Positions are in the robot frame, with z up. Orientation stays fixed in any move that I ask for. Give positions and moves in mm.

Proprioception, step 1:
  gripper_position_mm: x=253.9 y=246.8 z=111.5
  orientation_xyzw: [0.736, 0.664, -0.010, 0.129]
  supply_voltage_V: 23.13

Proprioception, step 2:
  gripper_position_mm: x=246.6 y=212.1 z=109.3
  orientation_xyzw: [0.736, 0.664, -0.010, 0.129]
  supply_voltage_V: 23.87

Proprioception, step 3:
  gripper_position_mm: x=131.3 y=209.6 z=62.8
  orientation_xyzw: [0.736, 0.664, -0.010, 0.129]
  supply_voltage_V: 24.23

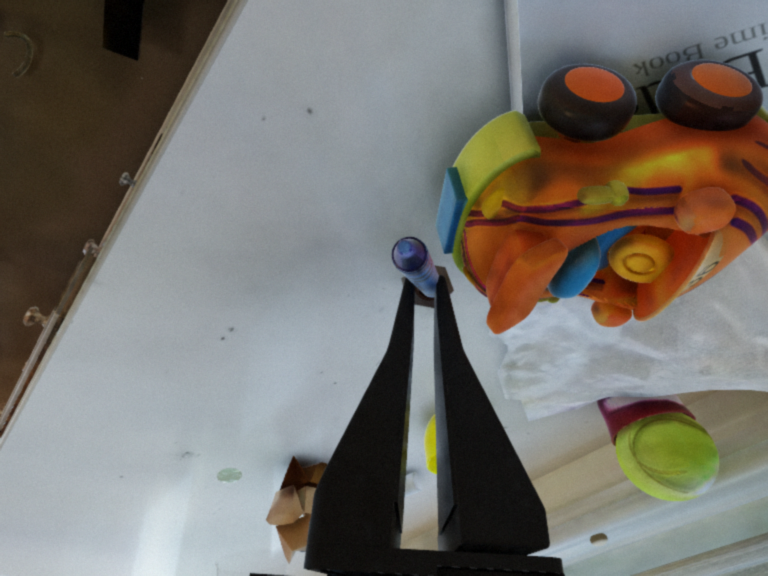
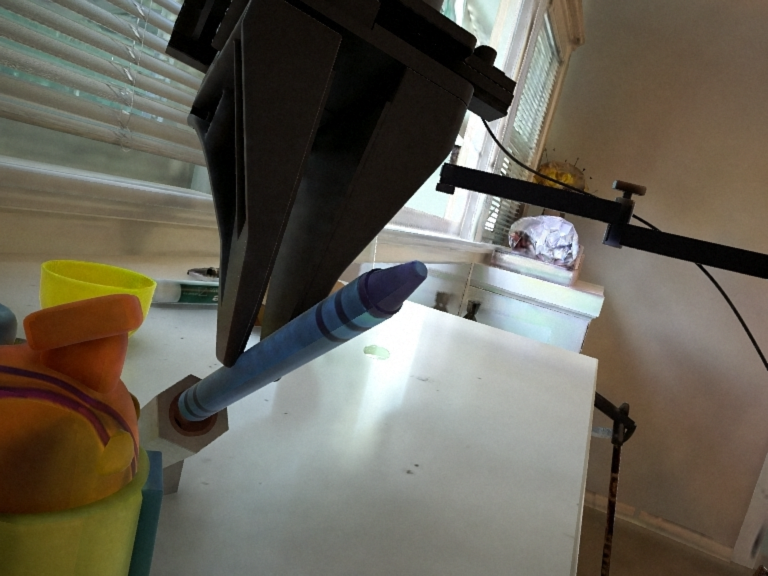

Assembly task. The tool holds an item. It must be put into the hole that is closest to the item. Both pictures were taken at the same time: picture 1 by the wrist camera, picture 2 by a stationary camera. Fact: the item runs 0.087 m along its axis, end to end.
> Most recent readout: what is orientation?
[0.736, 0.664, -0.010, 0.129]
